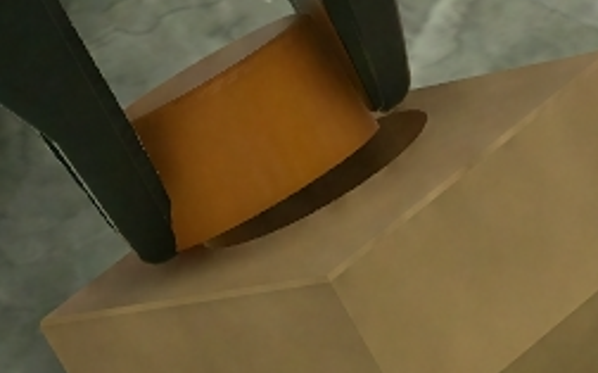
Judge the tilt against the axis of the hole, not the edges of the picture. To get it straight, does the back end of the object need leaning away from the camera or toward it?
Toward the camera
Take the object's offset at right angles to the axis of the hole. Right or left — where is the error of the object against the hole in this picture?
Left
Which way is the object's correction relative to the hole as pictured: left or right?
Right
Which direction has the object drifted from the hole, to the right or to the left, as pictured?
It has drifted to the left.
